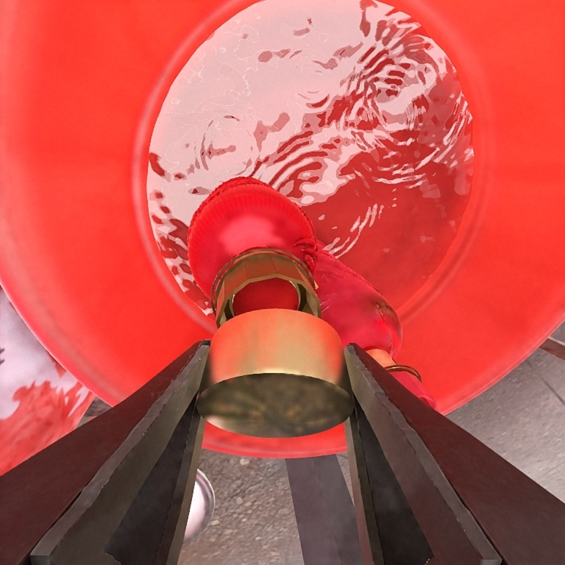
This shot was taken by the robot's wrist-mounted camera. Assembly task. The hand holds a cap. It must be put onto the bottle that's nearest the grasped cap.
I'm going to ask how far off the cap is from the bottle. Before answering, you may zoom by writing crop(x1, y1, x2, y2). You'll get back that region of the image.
crop(170, 250, 390, 470)
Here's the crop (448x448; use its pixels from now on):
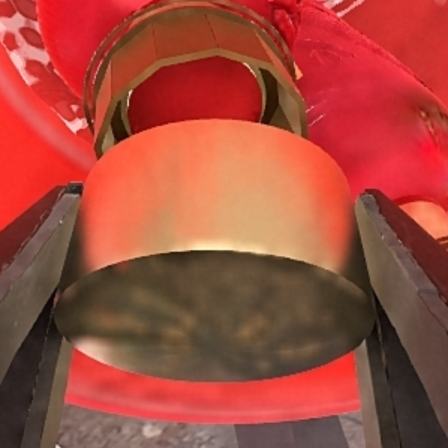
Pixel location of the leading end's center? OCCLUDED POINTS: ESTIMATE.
[217, 204]
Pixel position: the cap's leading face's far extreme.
[239, 266]
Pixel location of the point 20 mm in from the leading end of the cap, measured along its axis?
[215, 316]
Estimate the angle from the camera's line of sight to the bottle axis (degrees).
36°
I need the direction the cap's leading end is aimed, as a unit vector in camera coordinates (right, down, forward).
[0.00, -0.68, 0.73]
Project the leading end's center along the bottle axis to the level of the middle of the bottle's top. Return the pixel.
[209, 169]
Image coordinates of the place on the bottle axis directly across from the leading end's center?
[214, 180]
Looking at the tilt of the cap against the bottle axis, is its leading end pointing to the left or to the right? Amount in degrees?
right, 13°
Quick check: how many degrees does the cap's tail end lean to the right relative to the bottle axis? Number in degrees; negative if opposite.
-13
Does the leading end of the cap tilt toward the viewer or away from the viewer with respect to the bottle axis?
toward
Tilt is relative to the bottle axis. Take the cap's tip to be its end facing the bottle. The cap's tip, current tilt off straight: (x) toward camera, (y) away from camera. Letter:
x
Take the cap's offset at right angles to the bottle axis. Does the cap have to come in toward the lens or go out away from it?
in
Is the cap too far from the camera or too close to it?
Too far from the camera, by 5.3 mm.
